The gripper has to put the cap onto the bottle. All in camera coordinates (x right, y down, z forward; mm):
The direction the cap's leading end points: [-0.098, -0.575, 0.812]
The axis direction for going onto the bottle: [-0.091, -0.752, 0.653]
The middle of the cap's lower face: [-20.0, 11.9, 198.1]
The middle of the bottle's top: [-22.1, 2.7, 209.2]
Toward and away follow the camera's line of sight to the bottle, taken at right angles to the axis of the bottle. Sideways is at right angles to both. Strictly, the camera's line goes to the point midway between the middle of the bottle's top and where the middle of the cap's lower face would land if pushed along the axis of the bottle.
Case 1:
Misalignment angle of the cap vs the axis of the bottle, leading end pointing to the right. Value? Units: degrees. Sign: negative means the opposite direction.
0
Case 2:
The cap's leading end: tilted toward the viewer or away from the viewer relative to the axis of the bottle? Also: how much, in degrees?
14 degrees away
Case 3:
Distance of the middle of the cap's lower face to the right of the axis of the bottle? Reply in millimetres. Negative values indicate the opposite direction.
0.7
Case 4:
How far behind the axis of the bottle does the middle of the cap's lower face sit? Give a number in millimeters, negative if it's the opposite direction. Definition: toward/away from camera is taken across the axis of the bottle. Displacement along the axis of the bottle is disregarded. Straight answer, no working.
-2.4
